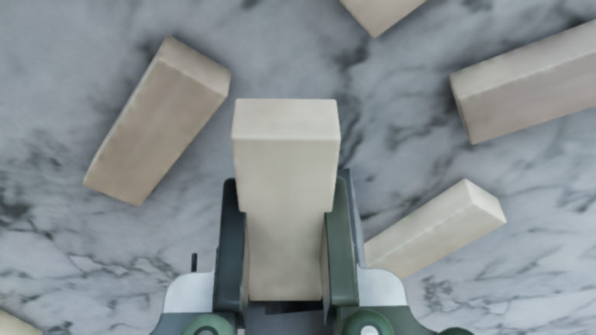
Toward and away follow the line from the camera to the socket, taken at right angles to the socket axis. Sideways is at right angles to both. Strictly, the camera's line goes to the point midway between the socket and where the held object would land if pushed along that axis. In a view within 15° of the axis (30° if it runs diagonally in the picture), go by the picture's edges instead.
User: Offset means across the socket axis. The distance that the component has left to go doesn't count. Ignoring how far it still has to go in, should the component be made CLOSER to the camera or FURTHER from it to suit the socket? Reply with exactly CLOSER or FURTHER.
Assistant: CLOSER
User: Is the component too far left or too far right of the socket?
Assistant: left
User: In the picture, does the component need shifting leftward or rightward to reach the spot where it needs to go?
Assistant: It needs shifting rightward.
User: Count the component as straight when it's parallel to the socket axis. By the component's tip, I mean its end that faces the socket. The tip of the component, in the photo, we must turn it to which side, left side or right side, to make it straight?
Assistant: right
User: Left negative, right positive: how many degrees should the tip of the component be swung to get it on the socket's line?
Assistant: 13°
